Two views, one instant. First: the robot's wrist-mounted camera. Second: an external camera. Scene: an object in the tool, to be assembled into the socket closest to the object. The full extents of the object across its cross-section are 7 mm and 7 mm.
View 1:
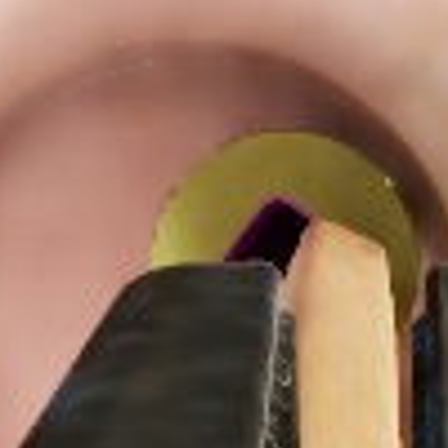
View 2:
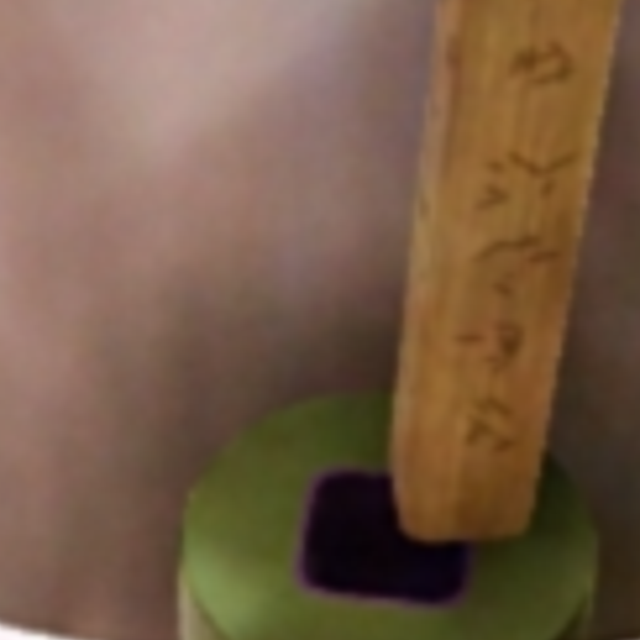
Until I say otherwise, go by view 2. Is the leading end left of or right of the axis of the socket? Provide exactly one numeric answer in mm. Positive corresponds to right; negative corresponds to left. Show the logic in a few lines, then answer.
Leading end at (458, 494), socket at (387, 536)
Gap along the axis ≈ 1.4 mm
Pushed straight in, it lands at (456, 512)
Its miss has a component of 67.7 px right
Scale that way ≈ 18.83 px/mm
Offset = 67.7 / 18.83 = 3.6 mm
Final answer: 3.6
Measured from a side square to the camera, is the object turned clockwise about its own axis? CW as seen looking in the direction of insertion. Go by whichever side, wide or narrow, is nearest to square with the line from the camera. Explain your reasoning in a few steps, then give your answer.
Across its leading end, its midline runs from (393, 497) to (523, 490)
Square to the camera, that would run from (393, 485) to (524, 503)
So it's rolled about 14° counterclockwise
Final answer: No
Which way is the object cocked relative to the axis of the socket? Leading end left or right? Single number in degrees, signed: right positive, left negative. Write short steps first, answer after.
Leading end at (458, 494)
20 mm back along its center line: (495, 230)
If it were straight, that would be at (481, 212)
The difference has a component of 14.5 px right
At about 21.13 px/mm, that's 14.5 / 21.13 = 0.7 mm
Its back end leans asin(0.7 / 20) = 2° that way, so its leading end points left
Final answer: -2
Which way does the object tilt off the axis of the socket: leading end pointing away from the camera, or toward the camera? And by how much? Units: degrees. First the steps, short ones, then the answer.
If it were straight, the object would be seen about 43° from end-on
It's seen about 39° from end-on
Its back end leans 43 - 39 = 4° toward the camera, so its leading end points away from the camera
Final answer: 4° away
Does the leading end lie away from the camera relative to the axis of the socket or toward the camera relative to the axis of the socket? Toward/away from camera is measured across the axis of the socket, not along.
Away
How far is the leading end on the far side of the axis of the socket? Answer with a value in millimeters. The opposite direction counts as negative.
2.1
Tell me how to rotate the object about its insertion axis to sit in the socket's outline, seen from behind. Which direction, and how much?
Clockwise, 14 degrees
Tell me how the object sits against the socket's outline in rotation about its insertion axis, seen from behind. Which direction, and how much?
Counterclockwise, 14 degrees
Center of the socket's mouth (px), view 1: (283, 266)
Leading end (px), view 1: (334, 270)
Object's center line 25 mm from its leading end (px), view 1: (332, 292)
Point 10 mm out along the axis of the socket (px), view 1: (282, 265)
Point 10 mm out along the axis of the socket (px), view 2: (394, 405)
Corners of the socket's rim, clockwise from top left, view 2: (317, 469), (475, 485), (461, 606), (296, 588)
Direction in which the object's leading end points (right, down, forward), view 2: [0.01, 0.63, 0.77]
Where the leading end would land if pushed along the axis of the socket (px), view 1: (334, 270)
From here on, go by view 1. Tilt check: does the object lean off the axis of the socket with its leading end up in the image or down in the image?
Up
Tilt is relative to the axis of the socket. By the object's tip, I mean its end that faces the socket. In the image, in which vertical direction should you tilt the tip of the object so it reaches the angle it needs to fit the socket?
Down
